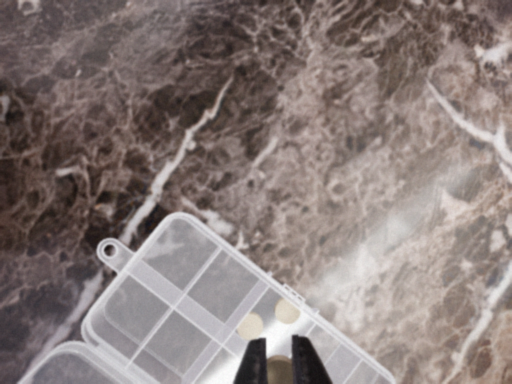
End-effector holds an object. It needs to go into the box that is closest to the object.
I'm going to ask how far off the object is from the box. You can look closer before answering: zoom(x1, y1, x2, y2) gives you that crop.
zoom(190, 214, 360, 384)
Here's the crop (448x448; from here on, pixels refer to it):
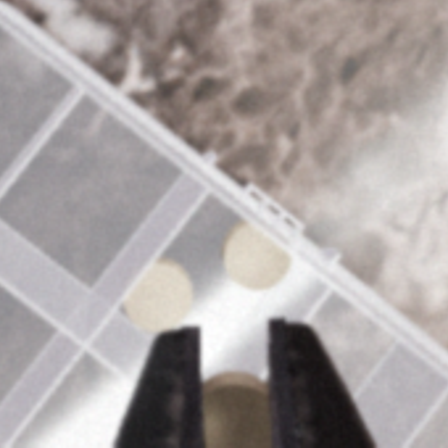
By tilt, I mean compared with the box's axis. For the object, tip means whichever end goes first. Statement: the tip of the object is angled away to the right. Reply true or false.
true
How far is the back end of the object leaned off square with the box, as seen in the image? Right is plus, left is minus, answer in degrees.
-7°
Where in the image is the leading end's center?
(234,411)
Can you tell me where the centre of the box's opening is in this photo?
(210,316)
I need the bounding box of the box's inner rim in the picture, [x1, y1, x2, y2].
[88, 191, 329, 440]
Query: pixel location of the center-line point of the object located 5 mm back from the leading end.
(236,438)
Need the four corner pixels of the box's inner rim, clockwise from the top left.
(209,191), (329,286), (210,440), (88,346)
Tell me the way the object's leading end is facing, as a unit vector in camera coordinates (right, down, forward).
[0.05, -0.04, 1.00]
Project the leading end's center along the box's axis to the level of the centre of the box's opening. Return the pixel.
(213,315)
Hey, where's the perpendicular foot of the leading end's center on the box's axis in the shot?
(231,411)
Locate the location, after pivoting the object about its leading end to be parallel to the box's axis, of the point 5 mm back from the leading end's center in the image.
(240,436)
